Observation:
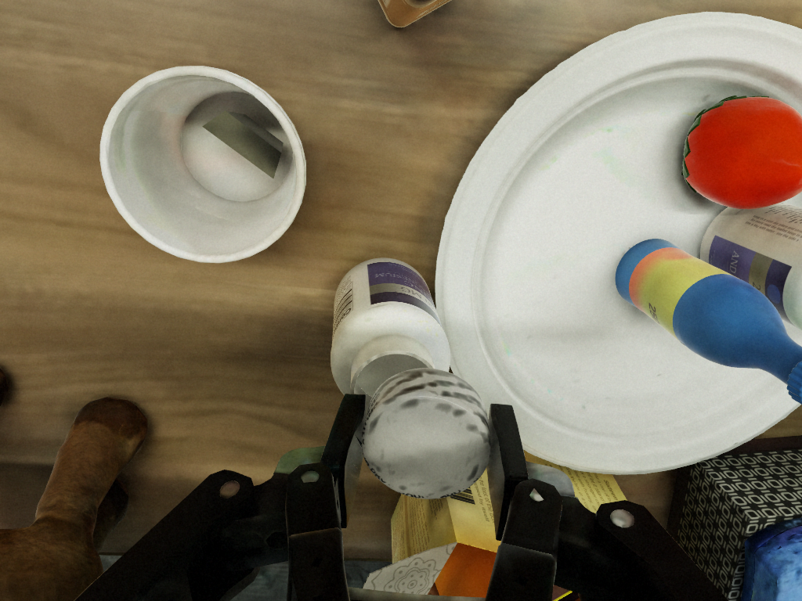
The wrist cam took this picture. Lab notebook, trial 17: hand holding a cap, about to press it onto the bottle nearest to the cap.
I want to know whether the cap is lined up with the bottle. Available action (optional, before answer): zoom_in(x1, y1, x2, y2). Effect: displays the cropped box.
zoom_in(310, 260, 580, 530)
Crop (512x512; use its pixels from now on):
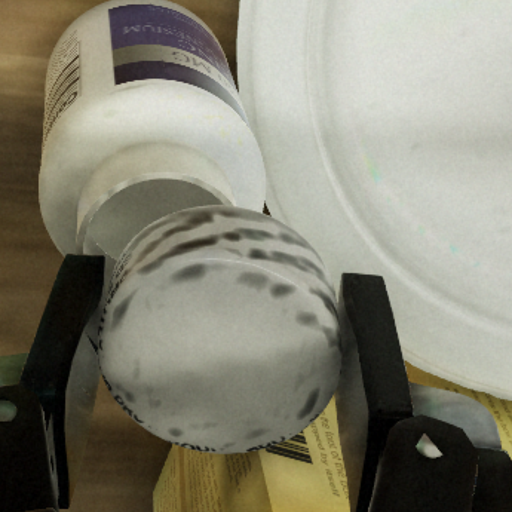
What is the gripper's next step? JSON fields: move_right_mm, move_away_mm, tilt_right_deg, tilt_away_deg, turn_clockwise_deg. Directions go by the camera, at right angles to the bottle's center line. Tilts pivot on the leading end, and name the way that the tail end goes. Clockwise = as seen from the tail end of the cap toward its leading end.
{"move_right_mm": -9.0, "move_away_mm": -4.3, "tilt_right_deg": 10, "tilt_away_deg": 1, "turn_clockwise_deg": 0}
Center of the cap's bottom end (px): [222, 297]
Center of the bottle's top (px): [161, 248]
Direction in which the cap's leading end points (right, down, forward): [0.09, -0.38, 0.92]
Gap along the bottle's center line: 12 mm
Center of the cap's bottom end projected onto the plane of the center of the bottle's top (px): [213, 259]
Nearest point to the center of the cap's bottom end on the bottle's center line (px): [167, 286]
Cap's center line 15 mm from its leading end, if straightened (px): [234, 351]
